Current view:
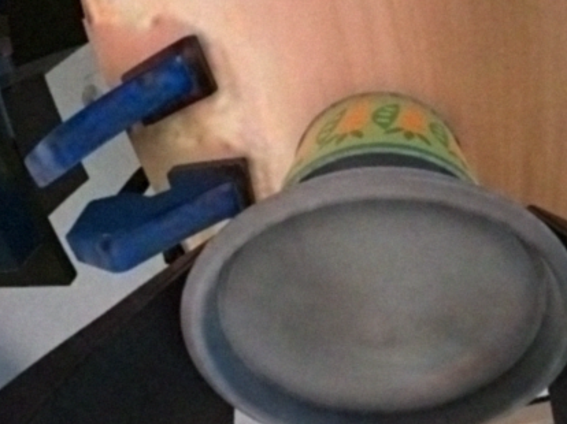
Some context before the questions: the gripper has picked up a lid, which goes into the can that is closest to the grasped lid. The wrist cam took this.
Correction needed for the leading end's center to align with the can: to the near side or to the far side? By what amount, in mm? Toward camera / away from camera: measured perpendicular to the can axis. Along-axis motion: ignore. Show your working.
Leading end at (382, 325), can at (380, 261)
Gap along the axis ≈ 33.0 mm
Pushed straight in, it lands at (380, 223)
Its miss has a component of 38.0 px to the near side
Scale that way ≈ 3.19 px/mm
Offset = 38.0 / 3.19 = 11.9 mm
=> 11.9 mm to the far side
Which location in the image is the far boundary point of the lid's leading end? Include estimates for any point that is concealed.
(384, 408)
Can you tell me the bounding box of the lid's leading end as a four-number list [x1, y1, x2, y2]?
[216, 166, 547, 408]
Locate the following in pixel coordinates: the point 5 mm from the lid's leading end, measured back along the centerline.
(383, 347)
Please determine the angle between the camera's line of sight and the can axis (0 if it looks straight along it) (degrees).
39
